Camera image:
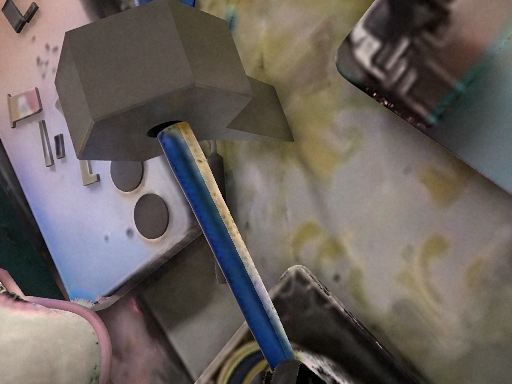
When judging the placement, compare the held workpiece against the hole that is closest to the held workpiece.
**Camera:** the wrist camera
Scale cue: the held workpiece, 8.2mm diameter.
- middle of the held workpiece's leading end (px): [172, 129]
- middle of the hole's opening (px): [165, 129]
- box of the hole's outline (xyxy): [146, 120, 185, 137]
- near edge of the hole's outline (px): [163, 122]
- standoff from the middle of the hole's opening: 3 mm
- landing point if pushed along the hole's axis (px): [168, 118]

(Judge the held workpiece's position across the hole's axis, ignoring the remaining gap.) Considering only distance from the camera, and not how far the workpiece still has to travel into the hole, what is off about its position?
It is too close to the camera

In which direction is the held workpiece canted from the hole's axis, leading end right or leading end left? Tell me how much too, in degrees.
left, 7°

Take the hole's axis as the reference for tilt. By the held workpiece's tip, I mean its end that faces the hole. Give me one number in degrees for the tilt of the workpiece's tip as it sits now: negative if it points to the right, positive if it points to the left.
+7°

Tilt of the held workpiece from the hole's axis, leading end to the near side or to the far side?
near side

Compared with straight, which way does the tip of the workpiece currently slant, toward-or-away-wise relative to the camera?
Toward the camera

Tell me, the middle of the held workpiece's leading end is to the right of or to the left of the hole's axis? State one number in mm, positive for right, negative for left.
1

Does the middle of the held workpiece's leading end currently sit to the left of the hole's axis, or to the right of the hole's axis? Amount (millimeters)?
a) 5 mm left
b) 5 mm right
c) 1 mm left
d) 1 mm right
d
